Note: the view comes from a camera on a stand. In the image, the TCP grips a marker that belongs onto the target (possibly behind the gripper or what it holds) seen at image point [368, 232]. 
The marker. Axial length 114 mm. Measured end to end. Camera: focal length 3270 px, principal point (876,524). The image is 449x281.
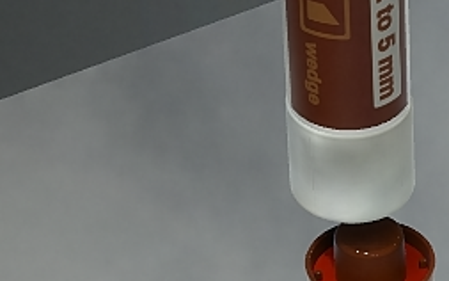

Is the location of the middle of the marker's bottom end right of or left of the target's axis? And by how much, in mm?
Left, 2 mm
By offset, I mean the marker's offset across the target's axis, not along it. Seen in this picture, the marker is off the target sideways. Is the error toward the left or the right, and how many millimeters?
Toward the left, 2 mm
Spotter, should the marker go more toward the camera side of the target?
Yes
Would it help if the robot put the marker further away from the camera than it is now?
No
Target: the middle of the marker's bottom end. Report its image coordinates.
(352,184)
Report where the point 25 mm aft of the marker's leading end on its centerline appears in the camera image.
(346,45)
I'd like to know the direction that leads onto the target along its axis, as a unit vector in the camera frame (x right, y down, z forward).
[-0.07, 0.70, 0.71]
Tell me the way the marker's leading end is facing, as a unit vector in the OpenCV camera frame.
[-0.08, 0.70, 0.71]
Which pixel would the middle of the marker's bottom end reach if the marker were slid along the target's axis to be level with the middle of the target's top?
(354,220)
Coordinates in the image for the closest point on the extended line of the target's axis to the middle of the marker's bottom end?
(366,196)
